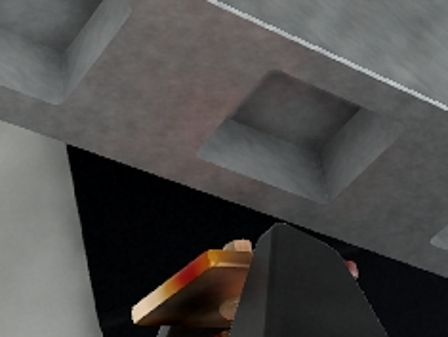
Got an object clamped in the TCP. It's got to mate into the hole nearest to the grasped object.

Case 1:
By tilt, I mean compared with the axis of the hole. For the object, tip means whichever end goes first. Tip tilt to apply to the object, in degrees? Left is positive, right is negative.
-4°

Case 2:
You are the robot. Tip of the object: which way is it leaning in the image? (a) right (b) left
b

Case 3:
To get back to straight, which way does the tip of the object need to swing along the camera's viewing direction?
Away from the camera

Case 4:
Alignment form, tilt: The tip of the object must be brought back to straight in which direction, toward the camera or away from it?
The tip must be brought back 15° away from the camera.

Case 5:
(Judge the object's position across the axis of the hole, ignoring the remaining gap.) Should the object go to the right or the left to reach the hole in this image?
The right
